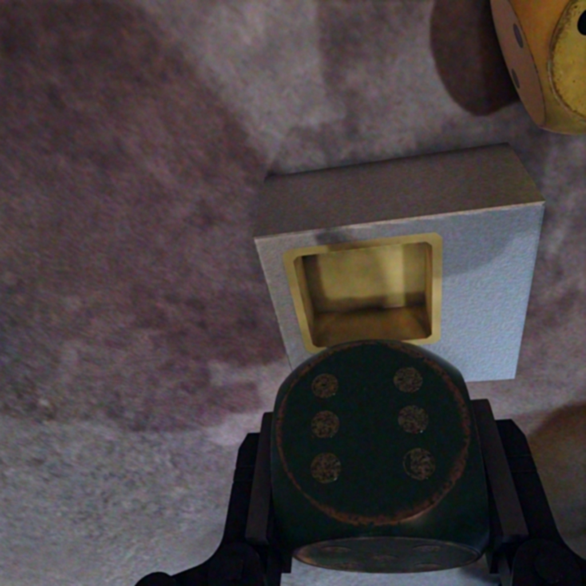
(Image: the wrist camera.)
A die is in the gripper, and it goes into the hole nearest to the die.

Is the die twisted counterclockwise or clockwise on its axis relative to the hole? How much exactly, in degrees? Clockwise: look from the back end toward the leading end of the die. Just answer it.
Counterclockwise, 1.1°
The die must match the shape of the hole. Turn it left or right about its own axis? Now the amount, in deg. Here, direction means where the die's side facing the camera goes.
Right, 1.1°
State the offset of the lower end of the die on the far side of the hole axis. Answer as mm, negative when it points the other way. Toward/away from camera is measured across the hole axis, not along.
-10.9
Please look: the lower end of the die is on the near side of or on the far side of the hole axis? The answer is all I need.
Near side
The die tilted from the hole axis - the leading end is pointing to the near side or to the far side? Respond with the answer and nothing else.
Near side
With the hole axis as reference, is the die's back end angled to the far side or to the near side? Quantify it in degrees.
Far side, 9.8°
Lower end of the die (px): (370, 379)
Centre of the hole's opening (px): (366, 300)
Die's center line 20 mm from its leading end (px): (375, 441)
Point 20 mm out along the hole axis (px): (369, 336)
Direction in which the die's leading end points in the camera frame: [0.03, -0.78, 0.62]
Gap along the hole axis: 48.2 mm
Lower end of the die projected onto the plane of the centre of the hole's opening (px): (362, 279)
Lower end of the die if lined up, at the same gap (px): (374, 400)
